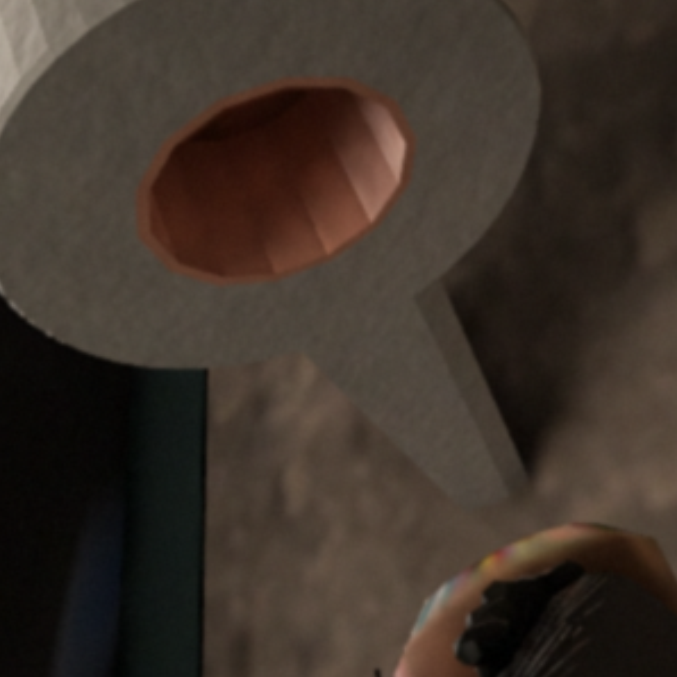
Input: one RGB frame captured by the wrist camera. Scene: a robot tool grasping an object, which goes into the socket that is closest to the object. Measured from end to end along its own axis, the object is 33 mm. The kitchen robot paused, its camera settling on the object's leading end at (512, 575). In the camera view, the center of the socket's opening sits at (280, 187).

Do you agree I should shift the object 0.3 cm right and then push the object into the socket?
No. That move goes the wrong way. Swing the object's rear end 6° to the near side, pivoting on its leading end. Move the object 0.3 cm left. Then slide it straight in.
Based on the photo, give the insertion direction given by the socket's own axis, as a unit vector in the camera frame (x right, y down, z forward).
[-0.41, -0.76, 0.51]
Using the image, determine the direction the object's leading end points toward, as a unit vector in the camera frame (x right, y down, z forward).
[-0.43, -0.80, 0.42]
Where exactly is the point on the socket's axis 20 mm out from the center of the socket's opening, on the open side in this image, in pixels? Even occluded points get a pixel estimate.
(384, 418)
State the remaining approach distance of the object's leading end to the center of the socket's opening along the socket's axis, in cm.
3.3 cm
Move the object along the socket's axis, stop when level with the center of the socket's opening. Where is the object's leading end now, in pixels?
(320, 170)
